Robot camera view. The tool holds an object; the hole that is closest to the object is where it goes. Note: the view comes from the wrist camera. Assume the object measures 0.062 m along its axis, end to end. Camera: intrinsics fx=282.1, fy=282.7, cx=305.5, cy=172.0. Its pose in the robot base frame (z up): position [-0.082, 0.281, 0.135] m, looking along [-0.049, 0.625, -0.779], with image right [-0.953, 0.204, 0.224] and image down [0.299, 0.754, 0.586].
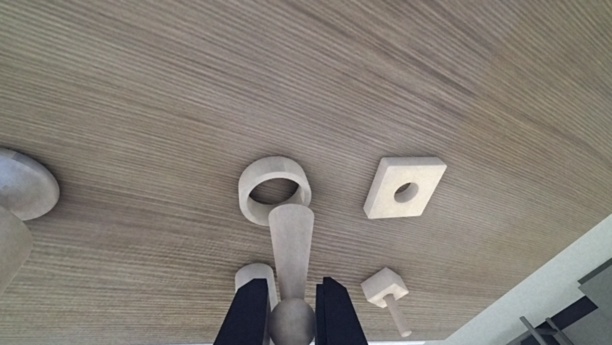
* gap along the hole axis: 13.8 mm
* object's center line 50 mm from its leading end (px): (292, 318)

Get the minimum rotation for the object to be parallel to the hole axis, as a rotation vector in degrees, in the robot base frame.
[8, -12, 0]
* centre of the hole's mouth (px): (276, 201)
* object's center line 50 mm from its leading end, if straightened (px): (314, 306)
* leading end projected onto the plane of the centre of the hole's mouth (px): (287, 199)
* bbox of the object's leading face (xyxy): [268, 203, 314, 228]

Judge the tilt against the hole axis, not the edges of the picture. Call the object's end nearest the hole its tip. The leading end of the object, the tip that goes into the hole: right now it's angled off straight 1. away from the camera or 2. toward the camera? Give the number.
2

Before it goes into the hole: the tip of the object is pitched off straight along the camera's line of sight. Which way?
Toward the lens
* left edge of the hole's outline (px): (247, 208)

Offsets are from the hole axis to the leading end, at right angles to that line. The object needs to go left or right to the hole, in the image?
Left
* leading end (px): (291, 216)

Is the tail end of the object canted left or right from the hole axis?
left

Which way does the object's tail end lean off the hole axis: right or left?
left
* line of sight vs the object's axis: 56°

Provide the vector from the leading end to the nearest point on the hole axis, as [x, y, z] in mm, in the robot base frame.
[5.9, -1.1, 0.0]
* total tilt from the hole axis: 15°
